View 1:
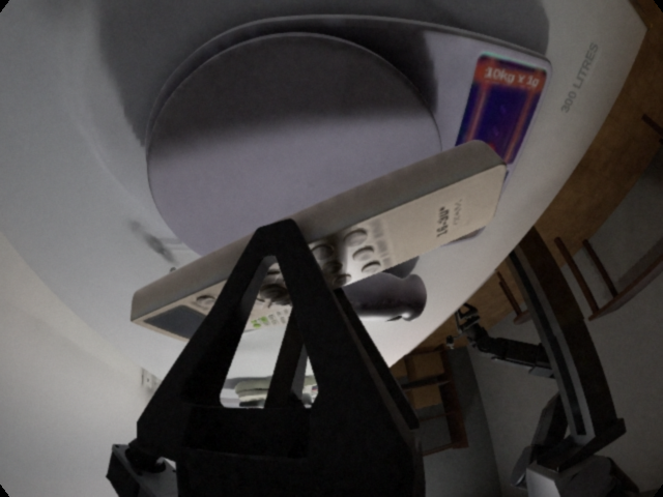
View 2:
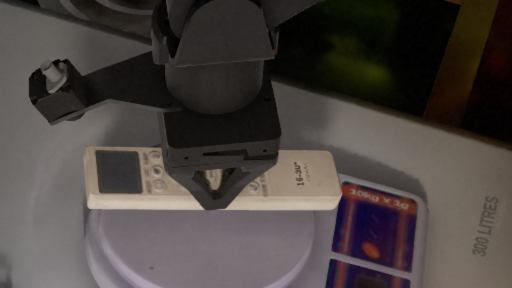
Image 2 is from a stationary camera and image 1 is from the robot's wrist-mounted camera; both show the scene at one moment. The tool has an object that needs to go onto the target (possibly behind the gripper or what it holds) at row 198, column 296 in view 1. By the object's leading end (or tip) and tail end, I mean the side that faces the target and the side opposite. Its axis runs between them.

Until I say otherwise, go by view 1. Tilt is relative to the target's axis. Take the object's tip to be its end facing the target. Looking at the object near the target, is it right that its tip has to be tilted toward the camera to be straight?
No
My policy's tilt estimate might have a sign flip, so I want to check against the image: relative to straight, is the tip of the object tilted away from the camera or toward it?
The tip is tilted toward the camera.
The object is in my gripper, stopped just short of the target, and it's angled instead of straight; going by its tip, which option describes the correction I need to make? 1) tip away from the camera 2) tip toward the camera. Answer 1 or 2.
1
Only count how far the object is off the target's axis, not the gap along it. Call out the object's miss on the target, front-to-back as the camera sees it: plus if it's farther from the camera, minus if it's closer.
+1.6 mm
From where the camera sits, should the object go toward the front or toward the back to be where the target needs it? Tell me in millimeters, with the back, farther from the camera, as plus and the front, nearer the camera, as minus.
-1.6 mm
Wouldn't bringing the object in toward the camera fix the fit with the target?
Yes
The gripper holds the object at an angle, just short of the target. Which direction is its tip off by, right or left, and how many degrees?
Left, 9 degrees
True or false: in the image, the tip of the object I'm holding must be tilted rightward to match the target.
True
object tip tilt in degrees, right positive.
-9
